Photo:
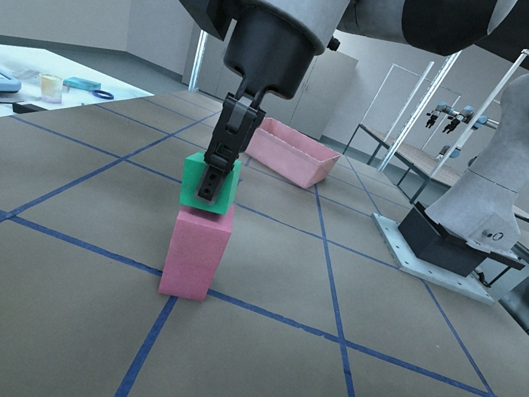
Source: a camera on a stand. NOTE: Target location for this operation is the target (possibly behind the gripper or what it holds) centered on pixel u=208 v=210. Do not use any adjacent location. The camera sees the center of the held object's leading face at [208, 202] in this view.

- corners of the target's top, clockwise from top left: [187, 191], [234, 204], [231, 232], [176, 217]
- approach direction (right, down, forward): [-0.36, 0.82, 0.45]
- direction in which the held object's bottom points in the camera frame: [-0.23, 0.91, 0.33]
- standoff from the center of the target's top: 11 mm
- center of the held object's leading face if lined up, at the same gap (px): [211, 203]
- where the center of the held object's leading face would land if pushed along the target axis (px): [206, 209]

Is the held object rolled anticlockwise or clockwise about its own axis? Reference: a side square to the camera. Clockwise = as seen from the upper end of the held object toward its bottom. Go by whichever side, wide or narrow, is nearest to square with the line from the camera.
clockwise

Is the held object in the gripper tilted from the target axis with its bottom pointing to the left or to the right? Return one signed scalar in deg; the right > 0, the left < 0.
7.2

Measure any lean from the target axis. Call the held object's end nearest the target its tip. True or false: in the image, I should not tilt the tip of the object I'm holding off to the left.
False

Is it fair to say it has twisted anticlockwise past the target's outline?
No

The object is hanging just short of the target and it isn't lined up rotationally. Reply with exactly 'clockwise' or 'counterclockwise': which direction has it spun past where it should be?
clockwise

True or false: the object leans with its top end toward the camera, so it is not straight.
False

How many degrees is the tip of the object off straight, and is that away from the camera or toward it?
9.0°, toward the camera
